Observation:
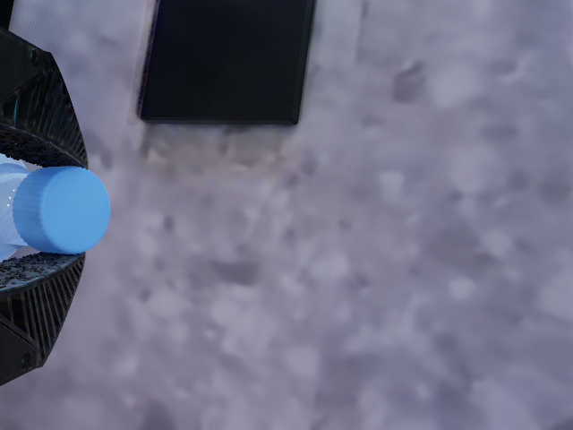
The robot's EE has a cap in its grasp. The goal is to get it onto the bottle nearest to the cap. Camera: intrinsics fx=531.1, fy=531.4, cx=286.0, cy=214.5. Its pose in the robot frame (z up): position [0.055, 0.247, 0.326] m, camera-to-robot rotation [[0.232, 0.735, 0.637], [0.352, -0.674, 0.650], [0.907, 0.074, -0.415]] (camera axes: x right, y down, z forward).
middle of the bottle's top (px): (28, 209)
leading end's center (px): (51, 209)
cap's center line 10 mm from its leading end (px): (70, 210)
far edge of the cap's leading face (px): (85, 213)
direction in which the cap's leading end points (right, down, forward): [-0.88, -0.02, 0.47]
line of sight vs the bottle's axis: 40°
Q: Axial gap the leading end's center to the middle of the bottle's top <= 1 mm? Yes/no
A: no
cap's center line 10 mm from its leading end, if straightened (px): (72, 211)
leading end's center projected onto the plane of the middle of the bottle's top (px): (41, 208)
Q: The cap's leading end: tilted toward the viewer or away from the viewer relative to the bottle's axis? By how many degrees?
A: away, 3°
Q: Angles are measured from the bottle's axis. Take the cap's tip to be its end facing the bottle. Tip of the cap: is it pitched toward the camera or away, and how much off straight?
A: Away, 3°
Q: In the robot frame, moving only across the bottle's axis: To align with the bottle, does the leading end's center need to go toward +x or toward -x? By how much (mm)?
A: -x, 3.2 mm
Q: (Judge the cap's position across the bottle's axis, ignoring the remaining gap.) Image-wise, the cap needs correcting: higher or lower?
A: Lower
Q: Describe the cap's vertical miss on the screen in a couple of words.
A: Too far up
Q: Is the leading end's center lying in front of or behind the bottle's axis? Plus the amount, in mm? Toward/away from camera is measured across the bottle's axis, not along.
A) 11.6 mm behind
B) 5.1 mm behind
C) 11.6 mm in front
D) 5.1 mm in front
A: B
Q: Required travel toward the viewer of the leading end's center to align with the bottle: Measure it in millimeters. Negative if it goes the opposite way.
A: 5.1
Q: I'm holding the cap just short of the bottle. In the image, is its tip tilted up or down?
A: Down
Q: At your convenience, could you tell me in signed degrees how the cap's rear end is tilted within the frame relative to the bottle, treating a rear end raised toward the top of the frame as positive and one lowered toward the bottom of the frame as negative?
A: +3°
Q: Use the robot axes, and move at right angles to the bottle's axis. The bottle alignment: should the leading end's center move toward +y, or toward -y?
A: -y
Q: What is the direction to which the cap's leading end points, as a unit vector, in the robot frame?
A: [0.08, 0.00, -1.00]
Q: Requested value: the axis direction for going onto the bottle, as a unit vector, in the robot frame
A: [0.00, 0.00, -1.00]
